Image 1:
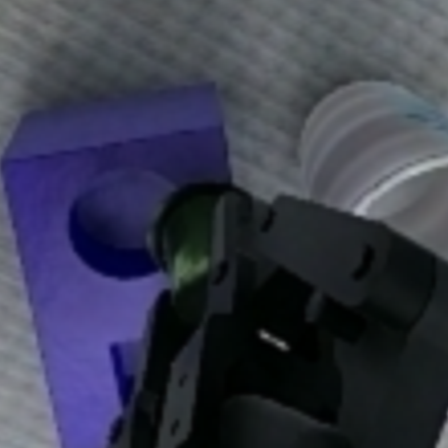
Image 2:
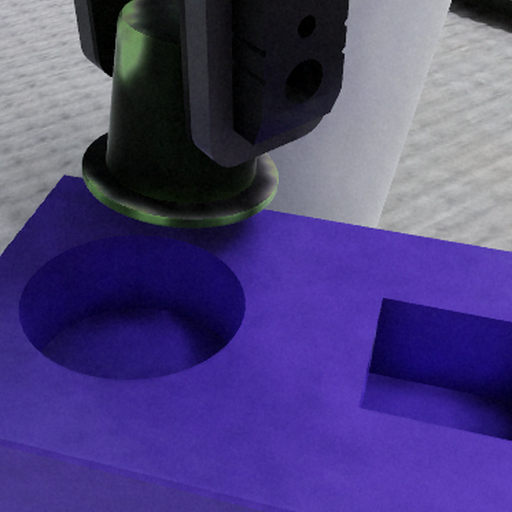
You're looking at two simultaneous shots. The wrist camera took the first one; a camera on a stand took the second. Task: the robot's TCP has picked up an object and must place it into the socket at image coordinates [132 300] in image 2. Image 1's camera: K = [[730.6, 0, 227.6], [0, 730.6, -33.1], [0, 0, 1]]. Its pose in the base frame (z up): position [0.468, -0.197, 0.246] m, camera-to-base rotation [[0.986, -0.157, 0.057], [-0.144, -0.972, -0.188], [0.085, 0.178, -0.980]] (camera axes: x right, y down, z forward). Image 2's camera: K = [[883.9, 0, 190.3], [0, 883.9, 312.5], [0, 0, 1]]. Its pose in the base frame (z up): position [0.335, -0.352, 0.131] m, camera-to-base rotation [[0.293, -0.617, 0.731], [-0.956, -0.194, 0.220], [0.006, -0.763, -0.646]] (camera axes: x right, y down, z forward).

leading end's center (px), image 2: (180, 175)
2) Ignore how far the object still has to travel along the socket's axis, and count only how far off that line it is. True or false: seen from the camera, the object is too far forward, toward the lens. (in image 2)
False
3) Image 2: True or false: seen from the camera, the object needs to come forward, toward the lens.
True
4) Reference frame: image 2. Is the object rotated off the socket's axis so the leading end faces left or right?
left
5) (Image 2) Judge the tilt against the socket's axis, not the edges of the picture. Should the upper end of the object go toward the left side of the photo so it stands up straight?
Yes
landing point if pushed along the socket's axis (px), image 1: (204, 213)
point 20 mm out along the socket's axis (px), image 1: (125, 262)
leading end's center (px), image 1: (206, 231)
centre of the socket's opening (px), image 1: (128, 224)
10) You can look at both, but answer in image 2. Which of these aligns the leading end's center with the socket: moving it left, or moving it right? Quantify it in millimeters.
left, 8 mm
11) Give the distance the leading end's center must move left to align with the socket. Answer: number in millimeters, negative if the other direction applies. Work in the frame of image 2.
+8
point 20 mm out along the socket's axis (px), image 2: (127, 196)
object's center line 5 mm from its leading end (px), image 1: (208, 241)
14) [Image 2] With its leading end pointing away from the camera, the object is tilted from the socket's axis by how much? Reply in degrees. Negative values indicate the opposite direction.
-1
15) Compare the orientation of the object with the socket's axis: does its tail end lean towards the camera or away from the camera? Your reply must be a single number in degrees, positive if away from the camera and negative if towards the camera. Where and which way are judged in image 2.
+1
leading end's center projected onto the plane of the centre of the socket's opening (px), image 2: (180, 223)
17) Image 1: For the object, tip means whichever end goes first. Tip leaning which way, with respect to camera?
Toward the camera.
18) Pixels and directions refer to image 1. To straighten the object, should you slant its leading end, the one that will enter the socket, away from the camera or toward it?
away
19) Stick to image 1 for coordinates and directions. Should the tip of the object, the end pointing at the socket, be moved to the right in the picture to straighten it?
Yes
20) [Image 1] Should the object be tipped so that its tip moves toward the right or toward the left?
Its tip should move toward the right.
